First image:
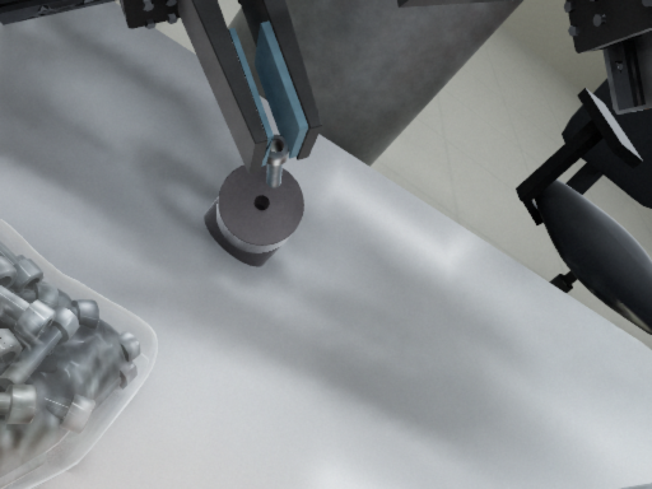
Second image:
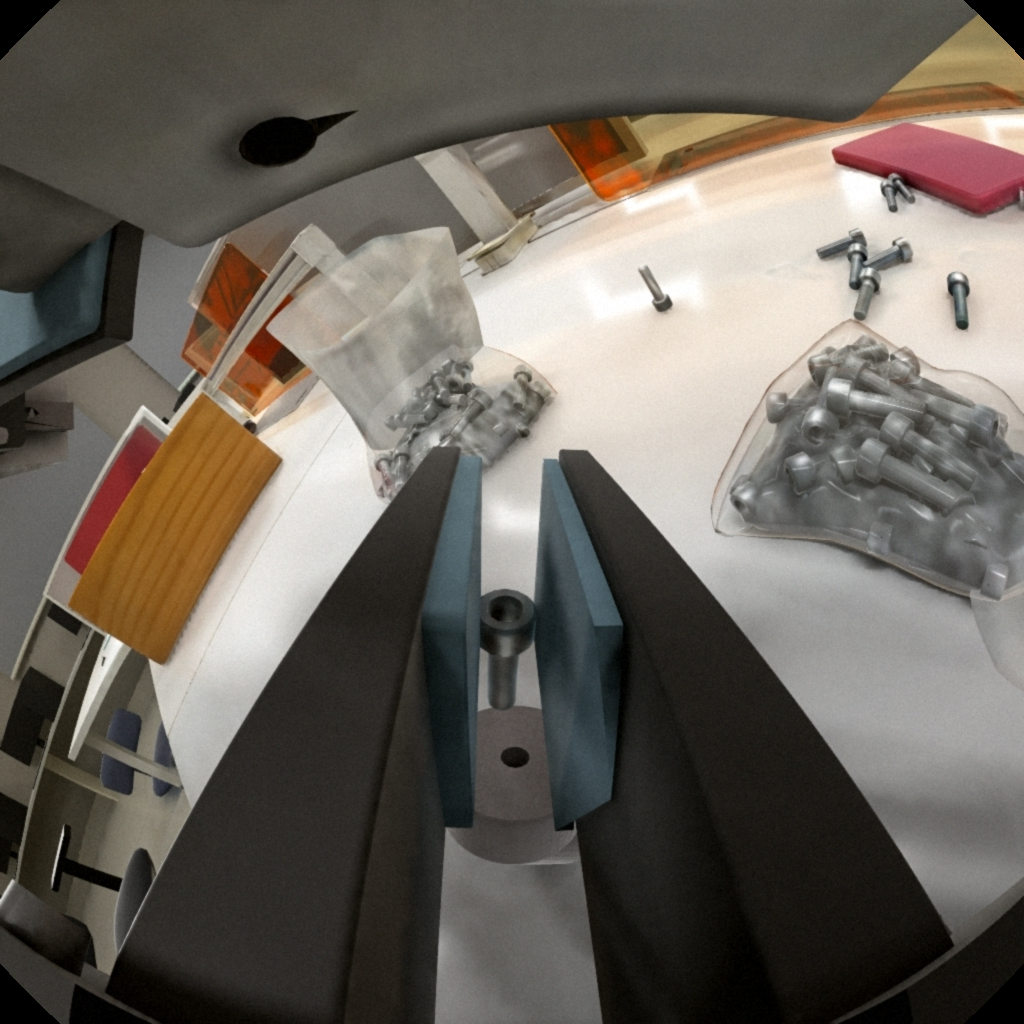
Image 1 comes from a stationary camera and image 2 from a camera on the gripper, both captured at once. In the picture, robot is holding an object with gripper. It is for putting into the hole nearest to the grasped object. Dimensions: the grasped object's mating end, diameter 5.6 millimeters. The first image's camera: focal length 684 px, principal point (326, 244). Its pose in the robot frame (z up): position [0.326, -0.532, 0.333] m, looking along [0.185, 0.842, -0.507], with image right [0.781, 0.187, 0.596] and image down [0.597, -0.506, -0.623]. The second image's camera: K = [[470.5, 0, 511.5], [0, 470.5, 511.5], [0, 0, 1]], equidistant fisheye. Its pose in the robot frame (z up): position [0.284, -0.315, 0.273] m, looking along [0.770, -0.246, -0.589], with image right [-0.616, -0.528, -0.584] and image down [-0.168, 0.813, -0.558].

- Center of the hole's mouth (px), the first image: (261, 202)
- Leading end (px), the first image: (273, 182)
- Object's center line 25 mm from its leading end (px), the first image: (275, 146)
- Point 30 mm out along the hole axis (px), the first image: (270, 184)
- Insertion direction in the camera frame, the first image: [-0.20, 0.17, 0.97]
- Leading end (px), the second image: (501, 699)
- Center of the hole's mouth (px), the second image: (515, 757)
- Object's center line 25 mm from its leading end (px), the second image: (505, 613)
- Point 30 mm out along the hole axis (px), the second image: (519, 653)
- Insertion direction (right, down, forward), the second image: [-0.03, 0.94, 0.35]
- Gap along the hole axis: 20.4 mm
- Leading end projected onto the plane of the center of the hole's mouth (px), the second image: (500, 765)
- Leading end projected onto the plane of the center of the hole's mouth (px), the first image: (267, 194)
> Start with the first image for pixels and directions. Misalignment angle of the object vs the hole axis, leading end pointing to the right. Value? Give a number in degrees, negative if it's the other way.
5.4
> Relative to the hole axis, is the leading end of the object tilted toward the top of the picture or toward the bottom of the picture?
Down
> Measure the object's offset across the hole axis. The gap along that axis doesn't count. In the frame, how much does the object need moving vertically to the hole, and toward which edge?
3.4 mm, toward the bottom edge
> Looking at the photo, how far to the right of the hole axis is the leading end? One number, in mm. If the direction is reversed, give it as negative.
2.3
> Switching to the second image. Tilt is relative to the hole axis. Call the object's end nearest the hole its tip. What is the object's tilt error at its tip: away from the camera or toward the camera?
The tip is off by 15.0° away from the camera.
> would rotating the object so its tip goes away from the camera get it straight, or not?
no
